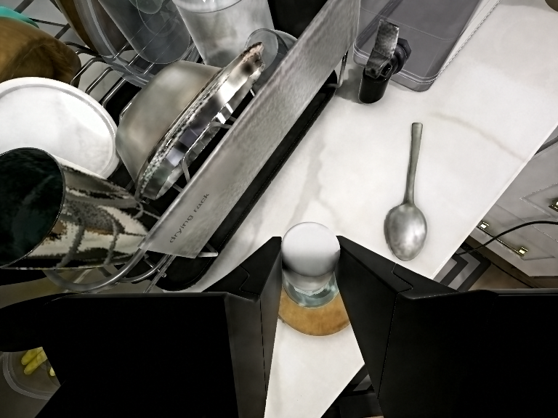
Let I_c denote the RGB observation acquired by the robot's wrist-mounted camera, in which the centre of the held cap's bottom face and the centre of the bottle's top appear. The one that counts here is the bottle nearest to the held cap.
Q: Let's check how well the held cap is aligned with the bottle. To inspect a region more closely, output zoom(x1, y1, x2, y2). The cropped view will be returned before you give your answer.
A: zoom(260, 230, 370, 340)
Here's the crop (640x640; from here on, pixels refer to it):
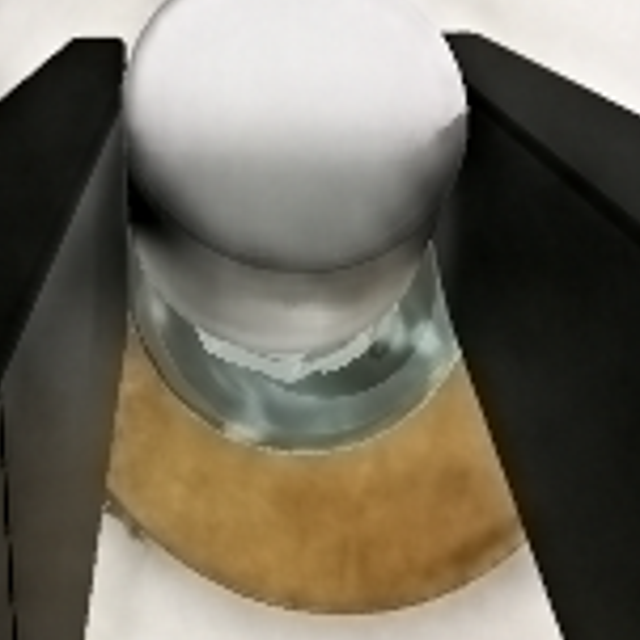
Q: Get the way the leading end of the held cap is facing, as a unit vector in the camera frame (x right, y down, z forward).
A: [0.05, 0.53, 0.85]
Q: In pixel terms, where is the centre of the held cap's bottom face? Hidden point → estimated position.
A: (276, 203)
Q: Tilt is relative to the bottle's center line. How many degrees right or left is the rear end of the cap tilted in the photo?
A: 7° right.
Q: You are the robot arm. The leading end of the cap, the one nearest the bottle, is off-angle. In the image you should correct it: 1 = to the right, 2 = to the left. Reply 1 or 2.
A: 1
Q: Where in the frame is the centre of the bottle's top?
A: (279, 266)
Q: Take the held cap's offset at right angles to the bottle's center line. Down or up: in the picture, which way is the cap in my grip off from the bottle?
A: up
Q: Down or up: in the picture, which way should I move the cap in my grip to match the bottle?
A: down
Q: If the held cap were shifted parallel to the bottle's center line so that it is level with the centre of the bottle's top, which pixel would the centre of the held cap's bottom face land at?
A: (281, 209)
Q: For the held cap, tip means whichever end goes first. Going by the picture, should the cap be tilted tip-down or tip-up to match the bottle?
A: tip-up
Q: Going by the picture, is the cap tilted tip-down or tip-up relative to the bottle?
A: tip-down
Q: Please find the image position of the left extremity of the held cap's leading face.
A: (128, 199)
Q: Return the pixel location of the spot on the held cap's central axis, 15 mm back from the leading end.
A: (288, 131)
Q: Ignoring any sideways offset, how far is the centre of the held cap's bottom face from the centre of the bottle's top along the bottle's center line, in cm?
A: Can't tell exactly from nearly end-on: about 0.00 to 1.20 cm. A look from the side would help.
